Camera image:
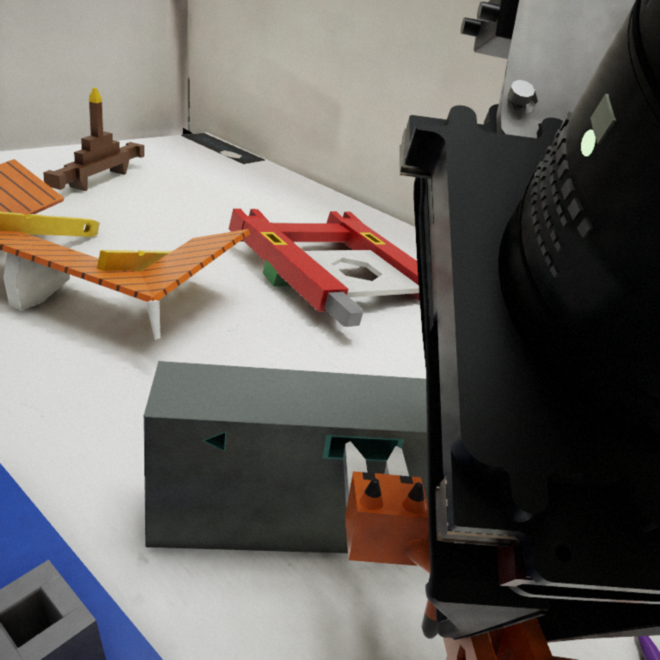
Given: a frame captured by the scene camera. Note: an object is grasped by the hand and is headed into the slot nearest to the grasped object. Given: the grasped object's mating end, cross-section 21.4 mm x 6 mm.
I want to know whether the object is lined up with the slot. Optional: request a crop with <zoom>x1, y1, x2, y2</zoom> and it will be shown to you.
<zoom>240, 370, 530, 660</zoom>
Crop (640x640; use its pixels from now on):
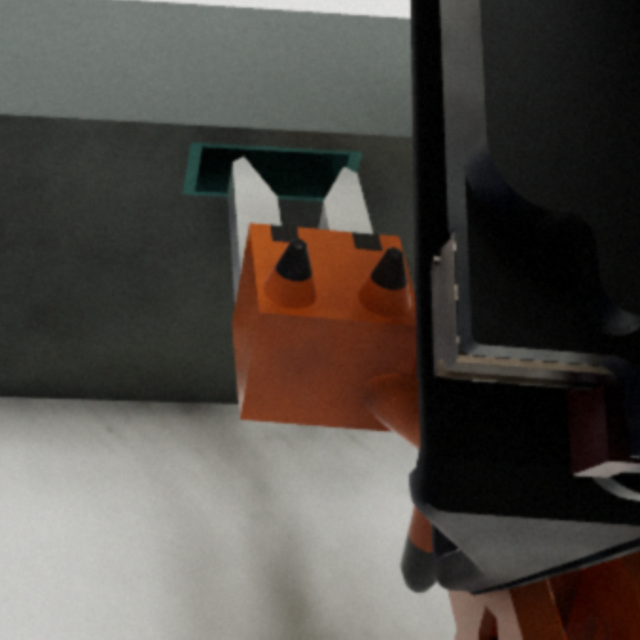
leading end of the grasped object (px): (291, 176)
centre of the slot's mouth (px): (272, 173)
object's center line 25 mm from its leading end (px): (306, 268)
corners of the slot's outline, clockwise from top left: (202, 146), (349, 154), (339, 198), (194, 191)
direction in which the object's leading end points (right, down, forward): [-0.03, -0.39, 0.92]
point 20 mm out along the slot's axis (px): (287, 257)
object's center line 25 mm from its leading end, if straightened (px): (312, 285)
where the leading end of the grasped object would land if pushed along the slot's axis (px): (290, 171)
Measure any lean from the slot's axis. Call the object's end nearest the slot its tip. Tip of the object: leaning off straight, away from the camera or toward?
Away
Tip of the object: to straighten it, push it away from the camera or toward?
Toward
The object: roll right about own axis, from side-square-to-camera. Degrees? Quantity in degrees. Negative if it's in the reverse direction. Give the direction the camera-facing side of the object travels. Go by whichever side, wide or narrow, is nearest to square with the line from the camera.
17
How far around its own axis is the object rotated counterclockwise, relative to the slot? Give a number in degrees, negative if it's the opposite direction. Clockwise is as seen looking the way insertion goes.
-1
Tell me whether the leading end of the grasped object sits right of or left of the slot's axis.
right
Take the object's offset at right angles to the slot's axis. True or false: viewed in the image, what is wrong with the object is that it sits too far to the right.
True
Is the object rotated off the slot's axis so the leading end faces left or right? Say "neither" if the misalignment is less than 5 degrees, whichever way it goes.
neither
